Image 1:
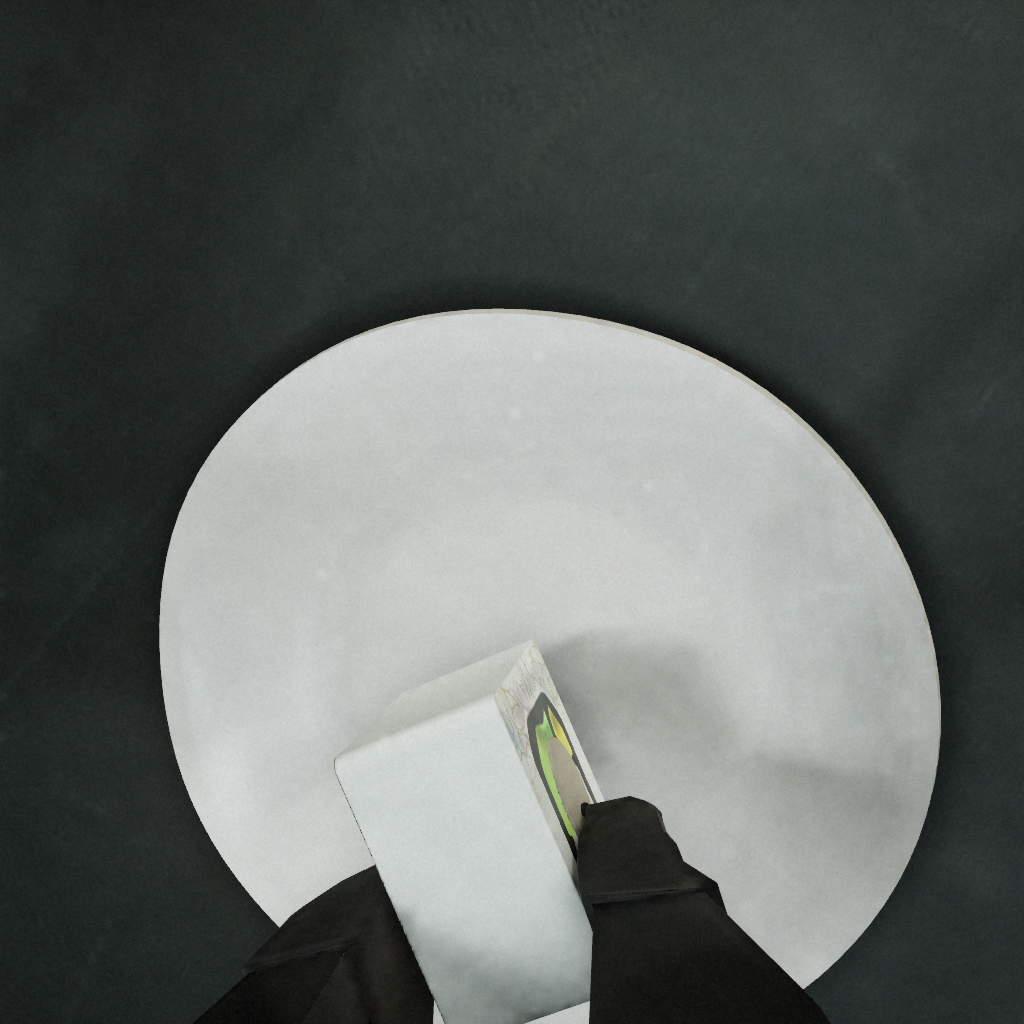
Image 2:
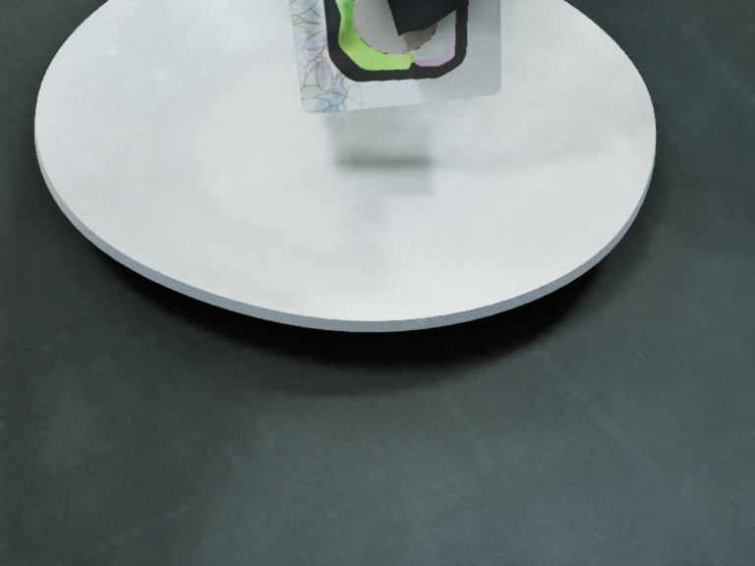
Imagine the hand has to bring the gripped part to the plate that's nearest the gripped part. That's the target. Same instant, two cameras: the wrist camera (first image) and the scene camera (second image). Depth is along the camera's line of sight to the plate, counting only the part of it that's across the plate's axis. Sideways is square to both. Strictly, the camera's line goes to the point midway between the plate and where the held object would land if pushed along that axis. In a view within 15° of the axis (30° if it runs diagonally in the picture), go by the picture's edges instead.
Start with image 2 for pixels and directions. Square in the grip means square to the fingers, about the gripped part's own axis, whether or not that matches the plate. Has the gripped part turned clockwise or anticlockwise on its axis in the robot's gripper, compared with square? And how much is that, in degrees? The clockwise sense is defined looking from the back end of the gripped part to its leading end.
anticlockwise, 9°

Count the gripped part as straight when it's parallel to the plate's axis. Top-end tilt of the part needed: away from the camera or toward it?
The top end needs tilting 8° toward the camera.

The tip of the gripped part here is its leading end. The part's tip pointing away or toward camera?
toward

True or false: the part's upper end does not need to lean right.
false

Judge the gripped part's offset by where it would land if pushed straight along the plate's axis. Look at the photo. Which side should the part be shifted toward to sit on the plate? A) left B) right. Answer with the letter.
A
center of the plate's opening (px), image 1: (512, 711)
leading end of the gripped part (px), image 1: (519, 779)
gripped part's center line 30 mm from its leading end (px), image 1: (484, 854)
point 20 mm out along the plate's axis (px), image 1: (476, 771)
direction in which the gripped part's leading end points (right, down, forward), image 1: [0.15, -0.07, 0.99]
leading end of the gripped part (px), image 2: (396, 79)
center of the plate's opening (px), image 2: (351, 96)
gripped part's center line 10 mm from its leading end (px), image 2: (393, 32)
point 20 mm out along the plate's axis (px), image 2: (356, 10)
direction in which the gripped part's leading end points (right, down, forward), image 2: [0.07, 0.80, 0.60]
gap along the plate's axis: 5.3 mm
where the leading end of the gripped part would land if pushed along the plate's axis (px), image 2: (394, 101)
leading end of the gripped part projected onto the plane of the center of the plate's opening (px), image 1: (527, 763)
